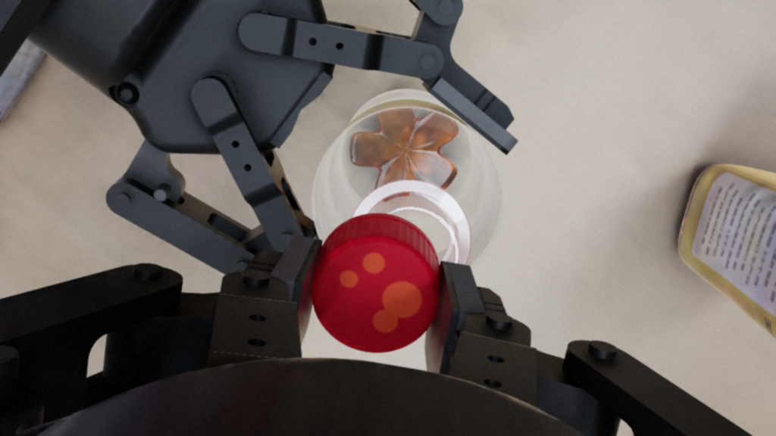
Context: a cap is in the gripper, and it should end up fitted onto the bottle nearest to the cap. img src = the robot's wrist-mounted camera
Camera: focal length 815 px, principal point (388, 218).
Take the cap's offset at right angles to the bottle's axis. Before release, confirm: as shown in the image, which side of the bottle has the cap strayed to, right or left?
Left

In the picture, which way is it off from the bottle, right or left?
left

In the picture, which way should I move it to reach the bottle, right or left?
right

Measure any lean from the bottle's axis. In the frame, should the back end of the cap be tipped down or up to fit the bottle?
up

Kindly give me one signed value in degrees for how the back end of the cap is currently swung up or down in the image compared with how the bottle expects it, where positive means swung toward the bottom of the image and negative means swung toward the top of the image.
+7°

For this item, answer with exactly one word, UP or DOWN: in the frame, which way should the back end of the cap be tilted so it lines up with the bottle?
UP

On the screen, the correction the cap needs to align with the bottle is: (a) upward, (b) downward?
(a) upward

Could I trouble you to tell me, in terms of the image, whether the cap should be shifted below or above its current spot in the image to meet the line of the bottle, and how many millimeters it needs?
Above, 3 mm
